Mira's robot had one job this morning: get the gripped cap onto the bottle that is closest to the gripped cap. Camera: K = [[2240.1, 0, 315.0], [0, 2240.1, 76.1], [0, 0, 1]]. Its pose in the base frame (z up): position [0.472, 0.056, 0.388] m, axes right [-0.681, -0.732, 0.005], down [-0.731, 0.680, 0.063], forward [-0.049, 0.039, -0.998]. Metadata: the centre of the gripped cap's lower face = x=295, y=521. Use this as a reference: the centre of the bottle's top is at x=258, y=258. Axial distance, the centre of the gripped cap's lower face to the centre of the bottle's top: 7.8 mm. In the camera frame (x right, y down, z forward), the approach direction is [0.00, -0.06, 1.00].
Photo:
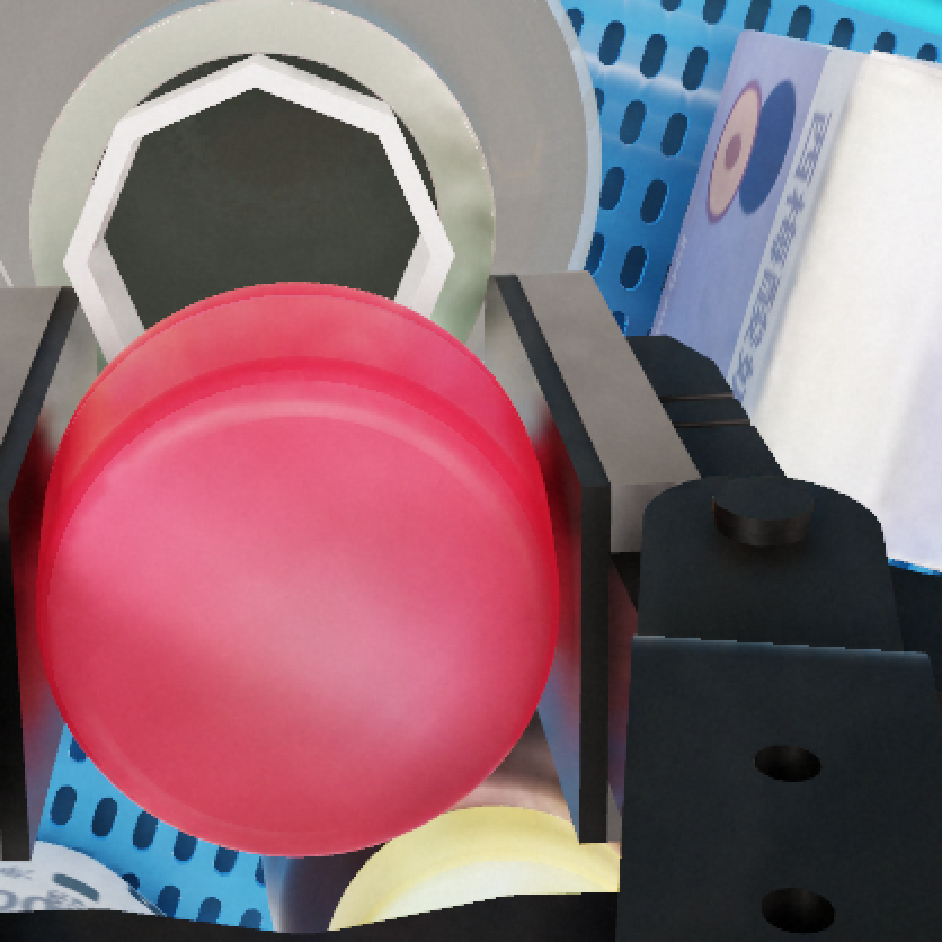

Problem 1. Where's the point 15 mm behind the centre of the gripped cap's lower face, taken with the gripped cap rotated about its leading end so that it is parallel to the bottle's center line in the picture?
x=294, y=592
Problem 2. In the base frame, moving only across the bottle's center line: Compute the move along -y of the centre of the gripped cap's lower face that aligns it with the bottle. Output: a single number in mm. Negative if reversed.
8.6
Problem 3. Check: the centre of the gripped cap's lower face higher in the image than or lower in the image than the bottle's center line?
Lower
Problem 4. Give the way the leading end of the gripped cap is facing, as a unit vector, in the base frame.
[0.09, -0.06, -0.99]
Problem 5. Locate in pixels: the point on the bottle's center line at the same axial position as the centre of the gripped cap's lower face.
x=255, y=277
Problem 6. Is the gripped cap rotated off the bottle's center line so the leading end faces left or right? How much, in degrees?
Left, 1 degree
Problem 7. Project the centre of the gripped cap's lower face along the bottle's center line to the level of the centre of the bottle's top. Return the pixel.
x=296, y=490
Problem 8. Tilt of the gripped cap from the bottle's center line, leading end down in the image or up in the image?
Up
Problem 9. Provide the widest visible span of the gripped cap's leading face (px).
496 px
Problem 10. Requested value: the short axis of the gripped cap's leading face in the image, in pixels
469 px
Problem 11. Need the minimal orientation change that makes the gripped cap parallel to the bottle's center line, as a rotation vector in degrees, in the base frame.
[3, 5, 0]
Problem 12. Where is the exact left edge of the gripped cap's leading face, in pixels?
x=46, y=523
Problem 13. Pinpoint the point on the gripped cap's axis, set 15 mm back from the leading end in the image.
x=298, y=620
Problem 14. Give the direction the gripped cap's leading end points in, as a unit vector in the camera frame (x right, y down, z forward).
[-0.02, -0.17, 0.99]
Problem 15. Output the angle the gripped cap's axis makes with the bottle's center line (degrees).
6 degrees
